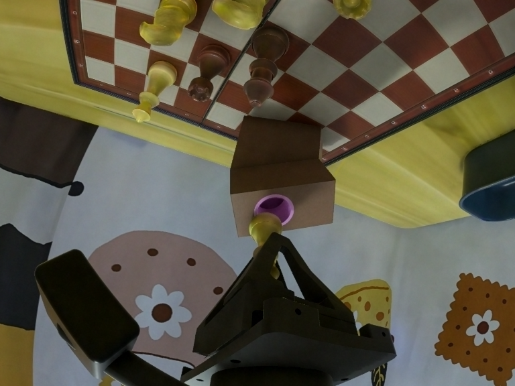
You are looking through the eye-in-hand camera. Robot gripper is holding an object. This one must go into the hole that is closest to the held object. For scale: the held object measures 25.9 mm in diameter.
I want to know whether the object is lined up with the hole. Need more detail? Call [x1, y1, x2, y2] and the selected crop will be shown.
[220, 160, 320, 260]
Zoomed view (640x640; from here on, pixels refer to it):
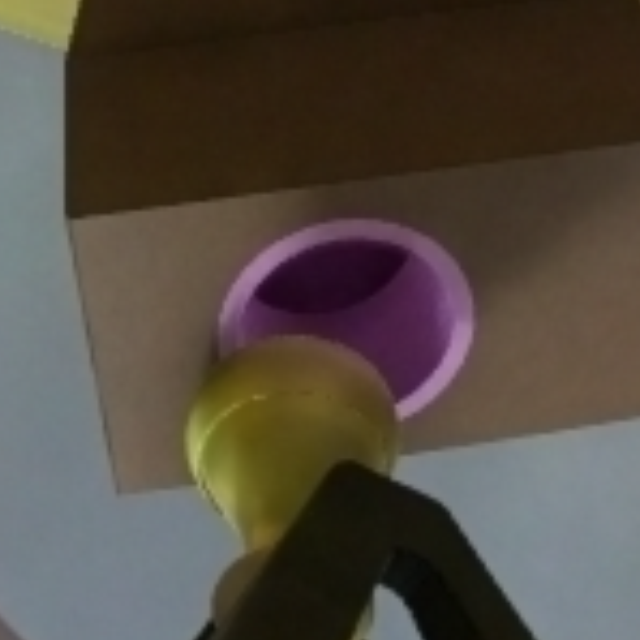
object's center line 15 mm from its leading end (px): [293, 493]
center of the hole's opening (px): [347, 332]
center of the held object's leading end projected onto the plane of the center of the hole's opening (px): [290, 400]
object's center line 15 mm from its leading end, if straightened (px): [309, 491]
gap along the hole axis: 2.9 mm
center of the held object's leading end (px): [293, 414]
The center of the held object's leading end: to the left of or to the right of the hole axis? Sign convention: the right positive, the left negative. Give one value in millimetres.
-8.7
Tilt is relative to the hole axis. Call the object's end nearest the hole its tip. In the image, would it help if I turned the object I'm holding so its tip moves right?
No
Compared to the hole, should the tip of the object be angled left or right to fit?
Left.
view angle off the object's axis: 38 deg
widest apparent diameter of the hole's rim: 218 px
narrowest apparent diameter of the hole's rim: 177 px
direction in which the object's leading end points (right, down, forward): [0.03, -0.51, 0.86]
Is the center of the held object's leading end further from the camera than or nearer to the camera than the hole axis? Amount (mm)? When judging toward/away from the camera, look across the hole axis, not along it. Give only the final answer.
further, 8.0 mm
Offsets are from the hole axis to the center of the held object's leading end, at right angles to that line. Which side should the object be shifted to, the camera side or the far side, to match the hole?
The camera side, 8.0 mm.
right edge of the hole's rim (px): [452, 306]
